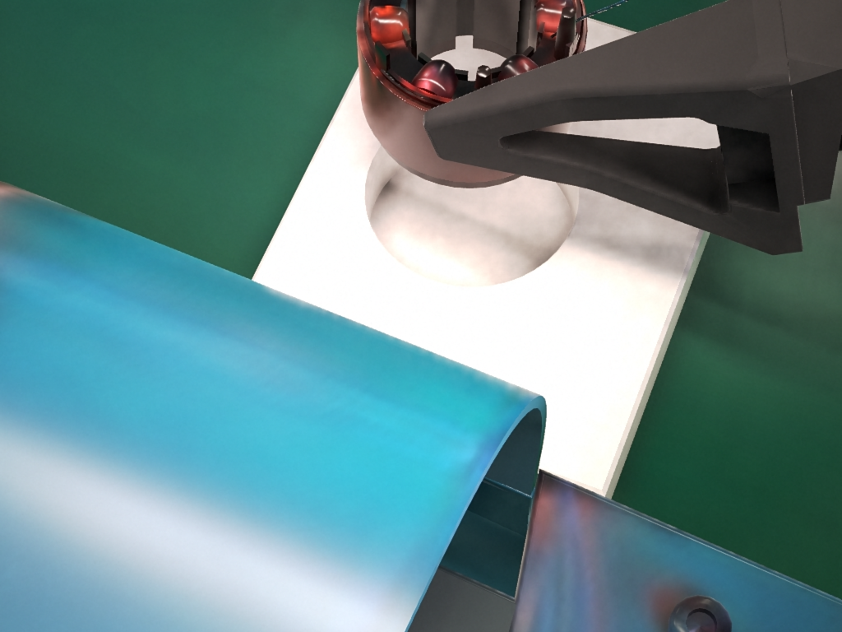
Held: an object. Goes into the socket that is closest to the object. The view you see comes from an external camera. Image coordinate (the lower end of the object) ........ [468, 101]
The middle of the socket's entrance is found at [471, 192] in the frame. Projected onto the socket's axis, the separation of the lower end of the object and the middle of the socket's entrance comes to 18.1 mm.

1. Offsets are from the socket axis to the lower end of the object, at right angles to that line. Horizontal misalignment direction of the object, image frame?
left
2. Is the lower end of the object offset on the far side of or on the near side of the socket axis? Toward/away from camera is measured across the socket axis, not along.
Far side
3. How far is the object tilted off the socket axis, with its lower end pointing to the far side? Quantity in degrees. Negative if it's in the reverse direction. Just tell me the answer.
0
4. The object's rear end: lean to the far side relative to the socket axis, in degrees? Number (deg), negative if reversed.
0
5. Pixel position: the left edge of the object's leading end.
[367, 100]
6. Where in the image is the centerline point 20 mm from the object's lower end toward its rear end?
[470, 49]
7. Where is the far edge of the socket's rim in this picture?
[472, 102]
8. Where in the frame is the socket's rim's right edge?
[579, 192]
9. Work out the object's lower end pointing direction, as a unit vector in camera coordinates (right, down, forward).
[0.00, 0.45, 0.89]
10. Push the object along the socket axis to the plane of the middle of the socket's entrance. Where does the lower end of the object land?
[468, 144]
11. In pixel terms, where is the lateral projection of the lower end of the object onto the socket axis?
[471, 150]
